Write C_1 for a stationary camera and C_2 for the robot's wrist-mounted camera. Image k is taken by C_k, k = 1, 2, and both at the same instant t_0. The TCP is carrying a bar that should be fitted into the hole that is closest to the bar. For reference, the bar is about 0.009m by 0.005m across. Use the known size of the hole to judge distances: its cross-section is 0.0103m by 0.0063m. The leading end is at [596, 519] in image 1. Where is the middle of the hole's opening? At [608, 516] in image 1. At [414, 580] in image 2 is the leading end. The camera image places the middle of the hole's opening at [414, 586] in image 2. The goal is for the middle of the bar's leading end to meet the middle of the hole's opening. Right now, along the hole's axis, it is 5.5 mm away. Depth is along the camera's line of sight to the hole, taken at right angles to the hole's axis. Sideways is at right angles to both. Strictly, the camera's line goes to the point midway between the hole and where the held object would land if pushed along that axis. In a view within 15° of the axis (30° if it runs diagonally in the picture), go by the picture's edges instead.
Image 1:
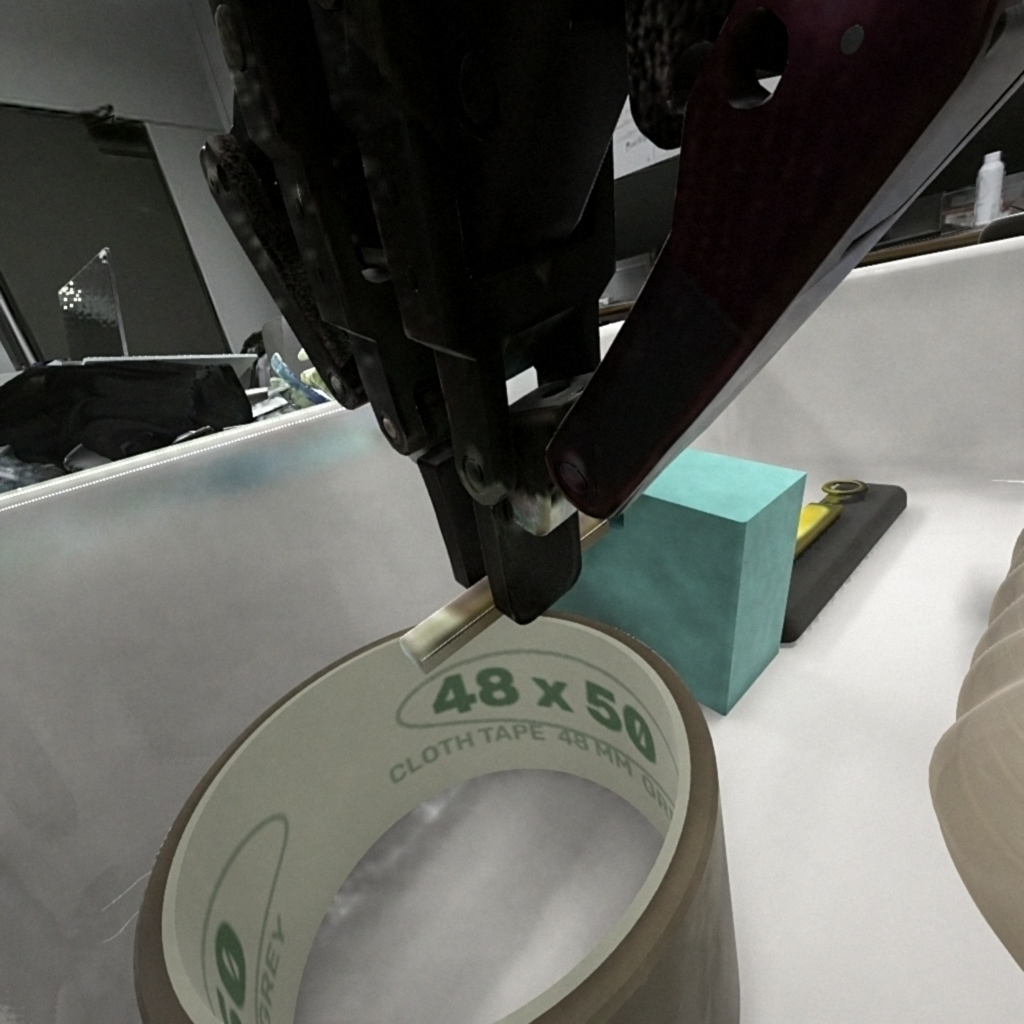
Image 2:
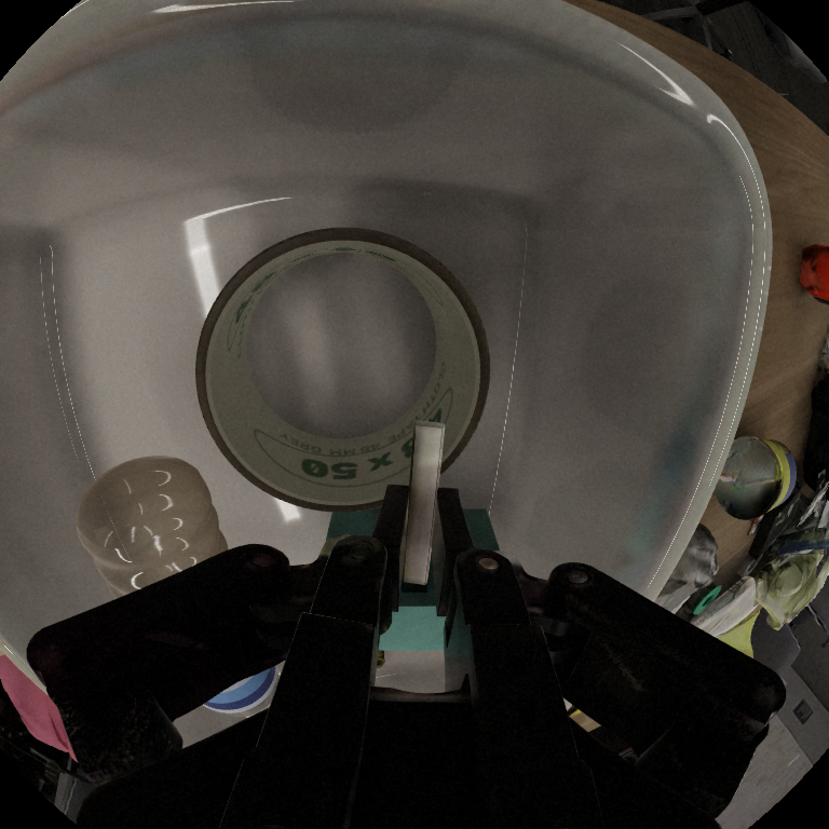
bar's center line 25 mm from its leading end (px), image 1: [528, 569]
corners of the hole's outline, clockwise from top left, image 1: [592, 501], [623, 511], [623, 531], [593, 521]
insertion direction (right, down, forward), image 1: [0.73, -0.38, 0.57]
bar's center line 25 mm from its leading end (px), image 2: [420, 523]
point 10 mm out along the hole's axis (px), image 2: [416, 568]
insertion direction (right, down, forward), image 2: [-0.05, 0.92, 0.39]
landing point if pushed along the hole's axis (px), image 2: [414, 589]
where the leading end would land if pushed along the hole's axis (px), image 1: [609, 511]
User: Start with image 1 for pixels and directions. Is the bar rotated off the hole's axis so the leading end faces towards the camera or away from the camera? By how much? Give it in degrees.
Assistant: 6° towards
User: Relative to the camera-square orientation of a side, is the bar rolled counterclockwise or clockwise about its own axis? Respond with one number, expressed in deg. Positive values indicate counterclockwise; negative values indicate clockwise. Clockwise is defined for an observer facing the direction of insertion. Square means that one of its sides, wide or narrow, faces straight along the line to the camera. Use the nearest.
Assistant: +36
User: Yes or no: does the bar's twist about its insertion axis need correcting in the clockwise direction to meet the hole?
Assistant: No
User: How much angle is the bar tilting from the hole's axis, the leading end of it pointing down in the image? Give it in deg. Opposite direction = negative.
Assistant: -5
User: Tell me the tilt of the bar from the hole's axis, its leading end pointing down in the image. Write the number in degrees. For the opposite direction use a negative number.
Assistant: -5
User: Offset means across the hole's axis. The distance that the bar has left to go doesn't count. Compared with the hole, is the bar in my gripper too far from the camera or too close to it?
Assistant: It's too close to the camera.
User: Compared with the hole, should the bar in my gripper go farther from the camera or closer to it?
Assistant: It should go farther from the camera.
